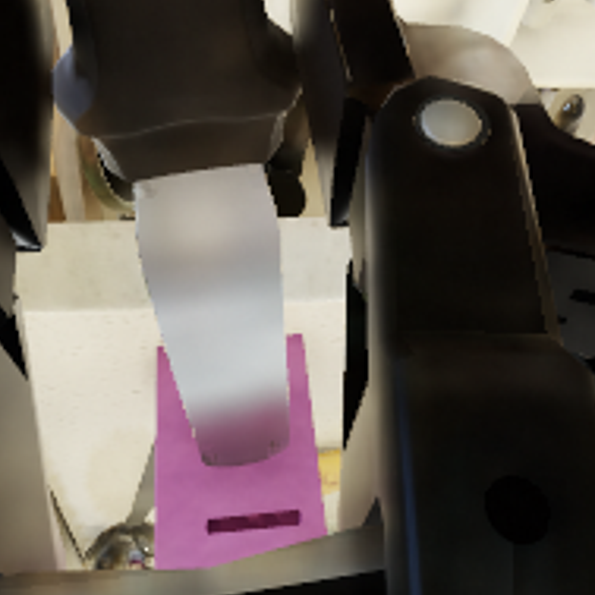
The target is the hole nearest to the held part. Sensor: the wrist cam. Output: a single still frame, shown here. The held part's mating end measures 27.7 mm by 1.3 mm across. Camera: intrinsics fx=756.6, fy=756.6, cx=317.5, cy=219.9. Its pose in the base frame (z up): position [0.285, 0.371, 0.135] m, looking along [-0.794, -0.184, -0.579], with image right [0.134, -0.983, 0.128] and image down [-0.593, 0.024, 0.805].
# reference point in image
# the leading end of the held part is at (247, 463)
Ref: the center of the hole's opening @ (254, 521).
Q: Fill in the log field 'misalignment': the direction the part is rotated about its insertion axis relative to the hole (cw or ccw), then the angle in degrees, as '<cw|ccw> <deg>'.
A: ccw 6
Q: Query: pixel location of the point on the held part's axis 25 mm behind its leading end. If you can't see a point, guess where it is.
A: (243, 434)
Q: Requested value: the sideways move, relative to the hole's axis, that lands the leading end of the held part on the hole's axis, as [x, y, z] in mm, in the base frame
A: [0.1, -0.9, 13.0]
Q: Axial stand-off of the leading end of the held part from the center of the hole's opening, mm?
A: Hard to tell when looking along the axis: probably 0 to 27 mm. A look from the side would settle it.
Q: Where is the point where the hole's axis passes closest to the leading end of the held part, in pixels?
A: (253, 504)
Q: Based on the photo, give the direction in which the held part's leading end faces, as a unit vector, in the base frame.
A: [-0.99, -0.10, 0.00]
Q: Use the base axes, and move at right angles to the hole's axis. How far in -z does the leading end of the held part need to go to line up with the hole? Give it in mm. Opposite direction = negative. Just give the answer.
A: -13.0
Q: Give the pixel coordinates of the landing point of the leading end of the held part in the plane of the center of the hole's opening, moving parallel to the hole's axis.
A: (248, 482)
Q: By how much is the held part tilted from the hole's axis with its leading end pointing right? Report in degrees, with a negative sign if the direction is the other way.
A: 1
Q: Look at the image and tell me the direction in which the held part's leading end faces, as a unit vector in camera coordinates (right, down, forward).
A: [-0.03, 0.59, 0.81]
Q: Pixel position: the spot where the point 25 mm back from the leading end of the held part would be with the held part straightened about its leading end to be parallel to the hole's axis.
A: (245, 434)
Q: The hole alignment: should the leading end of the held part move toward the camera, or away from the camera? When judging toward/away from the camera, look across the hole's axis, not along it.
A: toward
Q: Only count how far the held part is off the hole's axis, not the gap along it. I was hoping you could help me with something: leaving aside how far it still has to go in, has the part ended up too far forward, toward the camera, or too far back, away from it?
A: back
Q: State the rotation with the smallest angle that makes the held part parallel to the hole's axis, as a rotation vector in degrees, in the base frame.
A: [0, 0, -1]
